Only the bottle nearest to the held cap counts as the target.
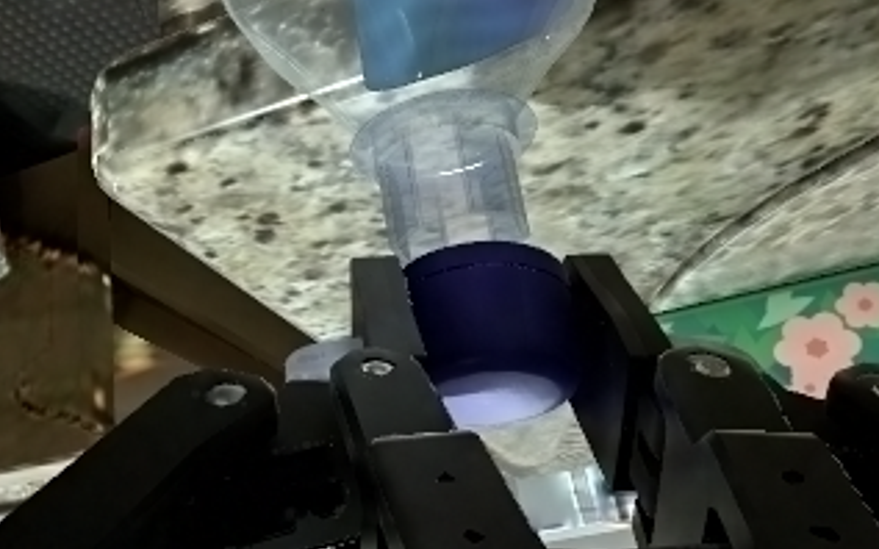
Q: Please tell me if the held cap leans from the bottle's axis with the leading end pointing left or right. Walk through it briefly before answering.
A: Leading end at (478, 285)
20 mm back along its center line: (489, 396)
If it were straight, that would be at (499, 400)
The difference has a component of 9.6 px left
At about 6.4 px/mm, that's 9.6 / 6.4 = 1.5 mm
Its tail end leans asin(1.5 / 20) = 4° that way, so its leading end points right
Answer: right
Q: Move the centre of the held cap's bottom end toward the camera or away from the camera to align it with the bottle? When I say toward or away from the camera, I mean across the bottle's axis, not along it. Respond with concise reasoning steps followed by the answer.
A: Leading end at (478, 285), bottle at (460, 242)
Gap along the axis ≈ 7.1 mm
Pushed straight on, it lands at (471, 246)
Its miss has a component of 6.3 px away from the camera
Scale that way ≈ 2.35 px/mm
Offset = 6.3 / 2.35 = 2.7 mm
Answer: toward
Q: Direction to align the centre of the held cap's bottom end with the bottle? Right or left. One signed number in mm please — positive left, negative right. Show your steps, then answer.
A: Leading end at (478, 285), bottle at (460, 242)
Gap along the axis ≈ 7.1 mm
Pushed straight on, it lands at (471, 246)
Its miss has a component of 9.6 px right
Scale that way ≈ 6.02 px/mm
Offset = 9.6 / 6.02 = 1.6 mm
Answer: 1.6
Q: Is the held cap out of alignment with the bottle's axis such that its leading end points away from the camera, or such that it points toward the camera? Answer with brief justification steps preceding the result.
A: If it were straight, the held cap would be seen about 69° from end-on
It's seen about 62° from end-on
Its tail end leans 69 - 62 = 7° toward the camera, so its leading end points away from the camera
Answer: away
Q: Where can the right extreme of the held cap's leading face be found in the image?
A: (567, 275)
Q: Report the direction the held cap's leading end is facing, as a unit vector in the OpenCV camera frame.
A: [-0.01, -0.88, 0.48]
